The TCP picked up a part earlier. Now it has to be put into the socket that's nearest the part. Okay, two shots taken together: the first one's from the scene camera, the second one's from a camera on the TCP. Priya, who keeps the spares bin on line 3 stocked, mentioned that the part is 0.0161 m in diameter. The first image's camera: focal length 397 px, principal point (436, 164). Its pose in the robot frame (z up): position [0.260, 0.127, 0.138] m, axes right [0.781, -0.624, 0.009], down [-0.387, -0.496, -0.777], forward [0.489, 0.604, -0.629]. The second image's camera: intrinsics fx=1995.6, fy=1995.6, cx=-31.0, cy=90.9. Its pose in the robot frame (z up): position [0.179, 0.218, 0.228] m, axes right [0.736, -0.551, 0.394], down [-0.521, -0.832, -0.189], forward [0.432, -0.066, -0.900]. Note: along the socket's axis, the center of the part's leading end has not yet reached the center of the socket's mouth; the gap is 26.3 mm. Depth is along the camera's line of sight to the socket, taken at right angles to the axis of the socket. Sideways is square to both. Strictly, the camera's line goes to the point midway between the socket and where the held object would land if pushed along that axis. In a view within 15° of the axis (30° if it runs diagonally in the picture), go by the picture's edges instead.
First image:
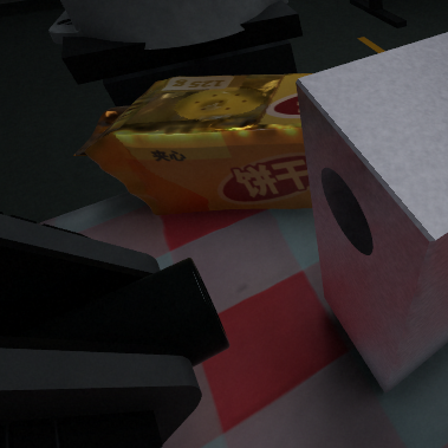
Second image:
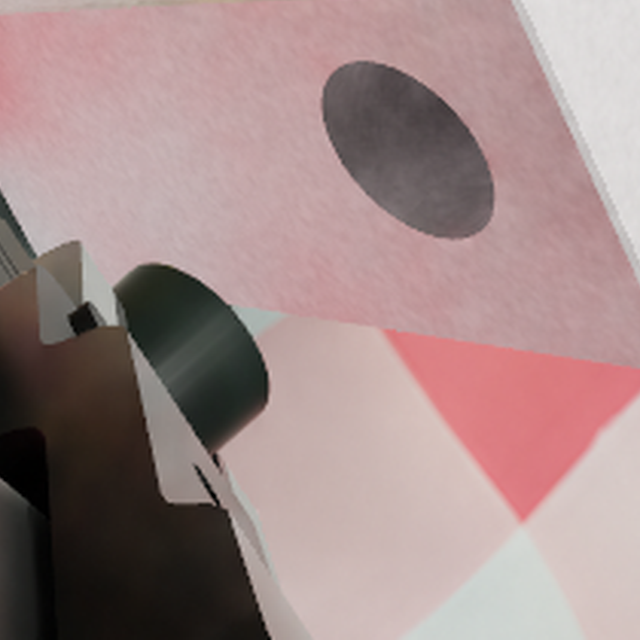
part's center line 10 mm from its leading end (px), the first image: (140, 336)
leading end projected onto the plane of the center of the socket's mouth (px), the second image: (392, 166)
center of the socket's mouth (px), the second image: (405, 151)
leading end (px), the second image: (197, 339)
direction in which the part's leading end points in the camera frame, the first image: [0.77, -0.35, 0.53]
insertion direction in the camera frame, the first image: [0.76, -0.40, 0.51]
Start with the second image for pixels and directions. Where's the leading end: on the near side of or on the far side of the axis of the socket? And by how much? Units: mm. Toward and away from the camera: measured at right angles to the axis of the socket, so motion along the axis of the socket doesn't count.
far side, 3 mm
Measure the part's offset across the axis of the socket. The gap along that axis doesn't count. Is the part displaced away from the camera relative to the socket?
Yes
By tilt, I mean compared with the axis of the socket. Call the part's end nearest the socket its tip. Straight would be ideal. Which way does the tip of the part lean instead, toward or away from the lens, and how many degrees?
Away from the lens, 4°
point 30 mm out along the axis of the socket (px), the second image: (177, 354)
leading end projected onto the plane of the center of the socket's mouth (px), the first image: (350, 225)
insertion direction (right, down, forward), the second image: [0.72, -0.54, 0.43]
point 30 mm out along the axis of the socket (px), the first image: (177, 300)
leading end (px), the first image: (211, 301)
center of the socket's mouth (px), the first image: (345, 212)
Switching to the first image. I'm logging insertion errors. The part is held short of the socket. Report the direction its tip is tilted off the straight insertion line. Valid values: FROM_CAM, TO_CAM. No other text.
FROM_CAM
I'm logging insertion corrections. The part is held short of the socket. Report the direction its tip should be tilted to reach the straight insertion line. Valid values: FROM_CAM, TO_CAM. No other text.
TO_CAM
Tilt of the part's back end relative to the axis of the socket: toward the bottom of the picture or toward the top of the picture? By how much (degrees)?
up, 3 deg
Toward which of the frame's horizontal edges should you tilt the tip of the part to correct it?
Toward the top edge
